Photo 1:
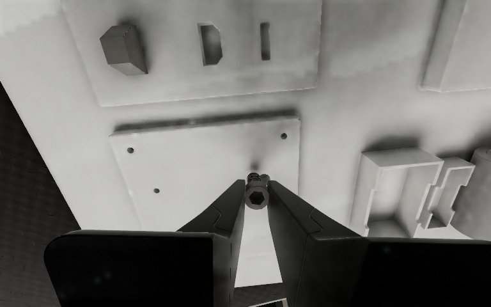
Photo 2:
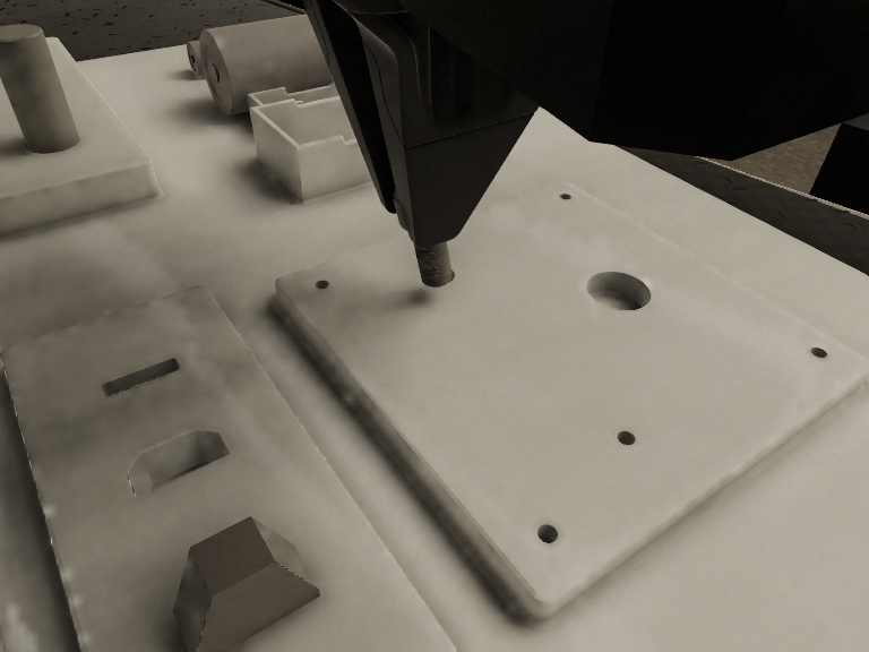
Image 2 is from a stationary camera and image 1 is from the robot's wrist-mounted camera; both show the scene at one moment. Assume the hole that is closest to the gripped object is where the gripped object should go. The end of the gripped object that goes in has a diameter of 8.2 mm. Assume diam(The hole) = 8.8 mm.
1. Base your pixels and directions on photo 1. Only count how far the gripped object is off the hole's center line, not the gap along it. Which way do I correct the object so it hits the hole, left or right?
right
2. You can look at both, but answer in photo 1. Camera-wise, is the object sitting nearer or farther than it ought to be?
nearer
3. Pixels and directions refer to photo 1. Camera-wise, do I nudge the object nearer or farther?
farther
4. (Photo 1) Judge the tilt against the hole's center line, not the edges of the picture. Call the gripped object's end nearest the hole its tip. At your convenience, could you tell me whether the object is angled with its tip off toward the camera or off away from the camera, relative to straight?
Away
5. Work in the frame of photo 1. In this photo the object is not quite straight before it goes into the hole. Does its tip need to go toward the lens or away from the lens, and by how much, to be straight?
Toward the lens, 13°
